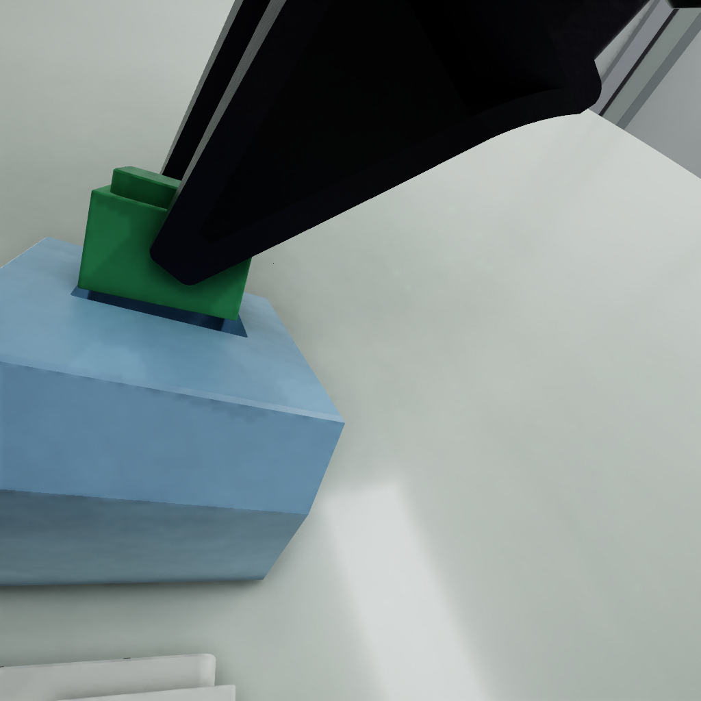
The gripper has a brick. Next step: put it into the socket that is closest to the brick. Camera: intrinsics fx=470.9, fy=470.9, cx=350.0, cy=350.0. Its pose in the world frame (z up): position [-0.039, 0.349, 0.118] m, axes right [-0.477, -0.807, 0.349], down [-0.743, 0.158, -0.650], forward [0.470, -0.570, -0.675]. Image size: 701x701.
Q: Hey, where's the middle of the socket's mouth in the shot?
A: (166, 295)

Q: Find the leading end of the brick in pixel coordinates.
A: (166, 286)

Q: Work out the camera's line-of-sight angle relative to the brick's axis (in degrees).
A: 75 degrees

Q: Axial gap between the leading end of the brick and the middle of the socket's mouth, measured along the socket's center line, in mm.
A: 1.6 mm

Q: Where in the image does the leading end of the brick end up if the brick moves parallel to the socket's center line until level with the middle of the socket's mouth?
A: (165, 293)

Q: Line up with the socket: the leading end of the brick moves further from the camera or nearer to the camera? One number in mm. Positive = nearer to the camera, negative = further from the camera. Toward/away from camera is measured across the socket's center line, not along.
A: 1.7

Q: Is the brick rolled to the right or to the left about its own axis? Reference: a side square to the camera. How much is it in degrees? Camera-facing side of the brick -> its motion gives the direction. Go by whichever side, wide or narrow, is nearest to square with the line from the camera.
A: left, 1 degree

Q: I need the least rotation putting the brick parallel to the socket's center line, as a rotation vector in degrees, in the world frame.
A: [3, -1, -2]

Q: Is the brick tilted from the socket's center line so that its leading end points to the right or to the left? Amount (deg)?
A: right, 3 degrees

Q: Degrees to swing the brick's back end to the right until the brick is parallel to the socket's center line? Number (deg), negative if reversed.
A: 3

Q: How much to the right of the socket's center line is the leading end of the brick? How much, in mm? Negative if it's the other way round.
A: -0.5

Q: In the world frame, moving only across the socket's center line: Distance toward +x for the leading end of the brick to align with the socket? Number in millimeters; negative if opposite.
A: -1.6

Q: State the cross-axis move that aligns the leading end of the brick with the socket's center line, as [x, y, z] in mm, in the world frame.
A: [-1.6, 0.1, 0.7]

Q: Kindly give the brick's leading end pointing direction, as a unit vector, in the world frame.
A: [-0.40, 0.22, -0.89]

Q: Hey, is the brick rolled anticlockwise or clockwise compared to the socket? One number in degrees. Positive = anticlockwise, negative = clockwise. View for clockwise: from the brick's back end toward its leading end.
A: -3
